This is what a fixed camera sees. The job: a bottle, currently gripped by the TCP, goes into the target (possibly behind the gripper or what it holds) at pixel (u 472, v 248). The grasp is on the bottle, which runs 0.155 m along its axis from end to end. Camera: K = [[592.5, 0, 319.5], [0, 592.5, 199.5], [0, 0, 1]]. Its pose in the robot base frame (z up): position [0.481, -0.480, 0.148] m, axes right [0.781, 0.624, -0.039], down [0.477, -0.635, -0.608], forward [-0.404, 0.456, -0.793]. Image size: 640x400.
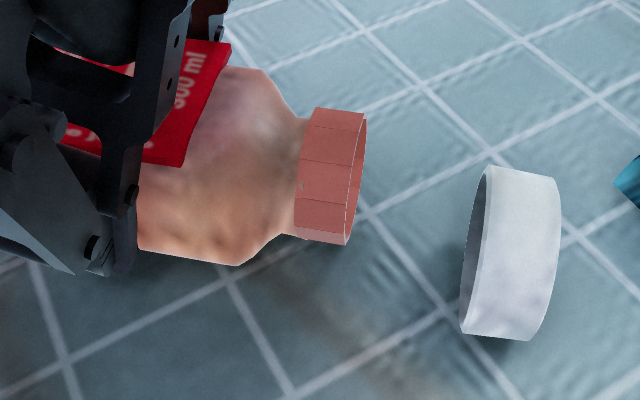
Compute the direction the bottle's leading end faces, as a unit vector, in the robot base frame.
[0.90, 0.44, -0.01]
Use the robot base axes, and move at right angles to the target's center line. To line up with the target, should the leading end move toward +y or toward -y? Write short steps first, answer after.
Move toward the bottom of the picture ≈ 13.1 mm, along [0.35, -0.72, -0.60]
Move further from the camera ≈ -7.4 mm, along [-0.26, 0.54, -0.80]
y: 13.1 × -0.72 + -7.4 × 0.54 = -13.4 mm
=> -y
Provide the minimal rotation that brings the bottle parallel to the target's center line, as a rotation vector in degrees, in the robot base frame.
[0, -1, 0]
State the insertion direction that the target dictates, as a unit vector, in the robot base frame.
[0.90, 0.44, 0.00]
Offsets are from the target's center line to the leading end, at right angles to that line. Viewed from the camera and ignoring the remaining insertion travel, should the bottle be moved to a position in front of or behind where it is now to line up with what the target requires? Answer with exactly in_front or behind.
in_front
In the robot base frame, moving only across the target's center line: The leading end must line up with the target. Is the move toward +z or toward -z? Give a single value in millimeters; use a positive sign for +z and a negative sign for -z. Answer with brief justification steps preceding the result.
Move toward the bottom of the picture ≈ 13.1 mm, along [0.35, -0.72, -0.60]
Move further from the camera ≈ -7.4 mm, along [-0.26, 0.54, -0.80]
z: 13.1 × -0.6 + -7.4 × -0.8 = -1.9 mm
=> -1.9
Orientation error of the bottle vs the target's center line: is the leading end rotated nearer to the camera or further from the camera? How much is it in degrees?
1 deg further
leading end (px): [356, 179]
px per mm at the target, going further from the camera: 0.4
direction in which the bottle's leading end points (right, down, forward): [0.98, 0.16, -0.15]
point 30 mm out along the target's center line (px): [353, 228]
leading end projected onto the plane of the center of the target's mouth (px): [477, 196]
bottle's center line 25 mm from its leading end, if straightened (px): [267, 165]
